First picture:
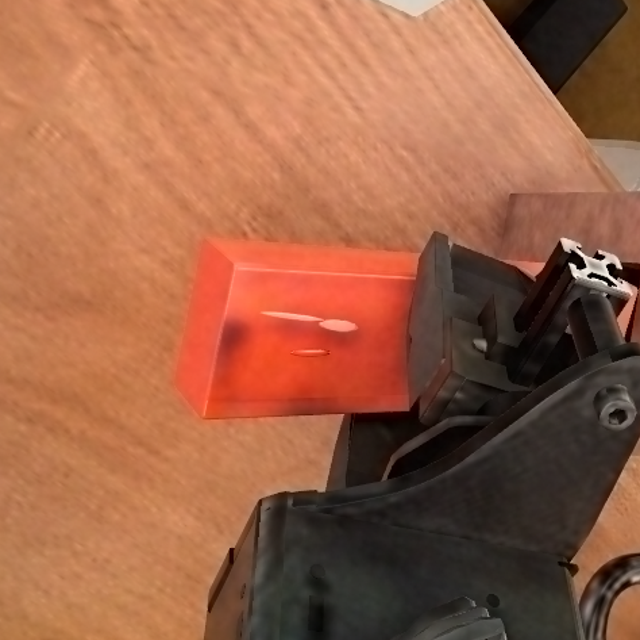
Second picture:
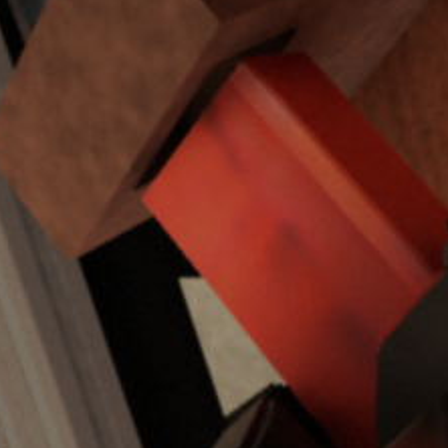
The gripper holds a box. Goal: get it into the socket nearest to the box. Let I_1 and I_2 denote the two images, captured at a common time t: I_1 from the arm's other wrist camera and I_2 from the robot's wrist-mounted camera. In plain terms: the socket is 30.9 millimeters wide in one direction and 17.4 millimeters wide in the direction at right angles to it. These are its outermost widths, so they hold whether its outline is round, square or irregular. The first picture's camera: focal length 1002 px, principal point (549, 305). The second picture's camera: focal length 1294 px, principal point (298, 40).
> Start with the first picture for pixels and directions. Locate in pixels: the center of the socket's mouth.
(607, 327)
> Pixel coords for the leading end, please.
(603, 334)
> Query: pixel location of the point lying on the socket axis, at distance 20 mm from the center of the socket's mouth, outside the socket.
(537, 315)
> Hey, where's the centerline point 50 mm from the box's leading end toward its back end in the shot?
(419, 326)
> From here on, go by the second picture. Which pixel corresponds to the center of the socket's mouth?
(214, 110)
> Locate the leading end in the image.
(220, 121)
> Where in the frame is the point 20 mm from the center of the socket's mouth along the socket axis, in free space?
(303, 218)
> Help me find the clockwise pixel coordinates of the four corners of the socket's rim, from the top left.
(213, 64), (301, 24), (215, 148), (131, 192)
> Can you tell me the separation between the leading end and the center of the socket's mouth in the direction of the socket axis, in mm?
2.6 mm
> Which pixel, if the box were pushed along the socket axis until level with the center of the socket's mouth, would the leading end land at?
(208, 108)
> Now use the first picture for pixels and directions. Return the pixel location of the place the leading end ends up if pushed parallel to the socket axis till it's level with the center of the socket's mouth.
(611, 336)
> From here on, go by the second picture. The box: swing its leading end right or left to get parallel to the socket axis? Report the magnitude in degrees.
Left, 1°
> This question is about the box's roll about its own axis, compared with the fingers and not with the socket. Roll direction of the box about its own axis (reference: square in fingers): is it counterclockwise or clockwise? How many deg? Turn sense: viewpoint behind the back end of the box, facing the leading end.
Counterclockwise, 20°
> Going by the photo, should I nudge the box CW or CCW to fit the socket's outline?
Nudge it 16° CCW.
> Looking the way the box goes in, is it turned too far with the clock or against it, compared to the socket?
With it
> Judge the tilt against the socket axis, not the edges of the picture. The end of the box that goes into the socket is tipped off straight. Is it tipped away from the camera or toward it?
away
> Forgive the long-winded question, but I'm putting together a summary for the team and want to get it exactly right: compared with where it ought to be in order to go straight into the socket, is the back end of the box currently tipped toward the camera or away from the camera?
Toward
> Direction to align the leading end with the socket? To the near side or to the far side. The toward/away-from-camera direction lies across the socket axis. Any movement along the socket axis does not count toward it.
Far side
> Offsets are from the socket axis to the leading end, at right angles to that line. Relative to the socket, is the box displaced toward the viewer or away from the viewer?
Toward the viewer
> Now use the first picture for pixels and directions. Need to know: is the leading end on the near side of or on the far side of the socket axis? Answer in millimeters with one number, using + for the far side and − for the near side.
-2.1
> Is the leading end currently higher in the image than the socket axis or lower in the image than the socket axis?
Lower
